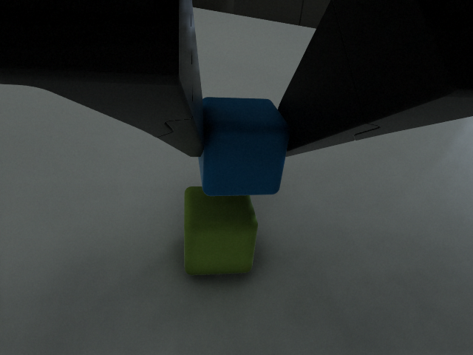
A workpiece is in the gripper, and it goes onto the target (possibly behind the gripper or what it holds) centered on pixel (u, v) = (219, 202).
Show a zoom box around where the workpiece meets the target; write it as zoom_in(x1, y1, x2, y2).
zoom_in(110, 90, 300, 280)
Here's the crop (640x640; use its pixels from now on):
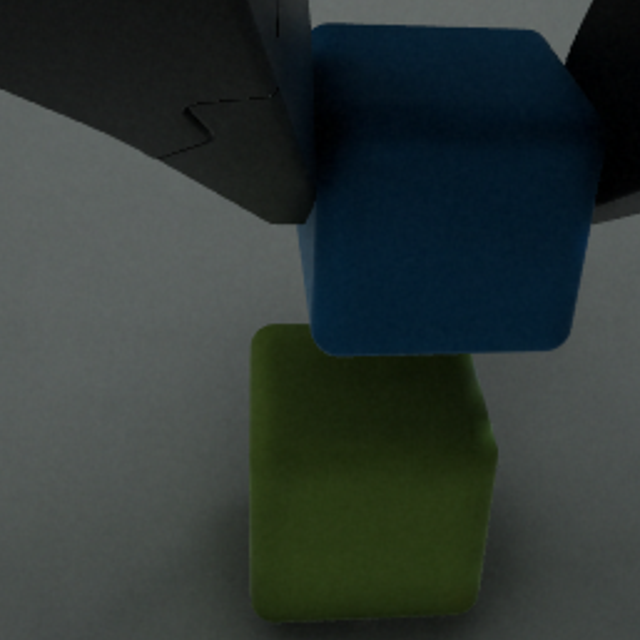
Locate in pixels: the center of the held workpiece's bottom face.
(424, 295)
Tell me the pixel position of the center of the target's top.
(369, 377)
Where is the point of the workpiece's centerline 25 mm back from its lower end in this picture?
(447, 77)
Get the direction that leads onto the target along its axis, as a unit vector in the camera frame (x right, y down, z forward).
[-0.08, 0.85, 0.53]
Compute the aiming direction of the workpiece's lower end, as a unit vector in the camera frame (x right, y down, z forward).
[-0.09, 0.84, 0.53]
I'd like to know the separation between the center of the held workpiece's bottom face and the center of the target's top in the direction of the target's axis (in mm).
11.2 mm
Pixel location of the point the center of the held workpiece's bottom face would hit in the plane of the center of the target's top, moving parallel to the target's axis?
(417, 378)
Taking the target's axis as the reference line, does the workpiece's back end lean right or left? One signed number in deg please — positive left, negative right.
-0.6
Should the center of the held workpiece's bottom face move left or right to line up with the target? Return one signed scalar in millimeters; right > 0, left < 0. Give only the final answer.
-5.5
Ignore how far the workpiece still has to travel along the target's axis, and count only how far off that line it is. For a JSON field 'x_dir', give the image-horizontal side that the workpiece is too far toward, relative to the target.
right
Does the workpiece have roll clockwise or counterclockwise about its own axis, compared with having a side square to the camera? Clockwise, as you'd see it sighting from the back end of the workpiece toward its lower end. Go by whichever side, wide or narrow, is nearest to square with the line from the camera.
Counterclockwise
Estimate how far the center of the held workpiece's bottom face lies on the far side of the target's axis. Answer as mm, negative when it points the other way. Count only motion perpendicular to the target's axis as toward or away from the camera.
0.5
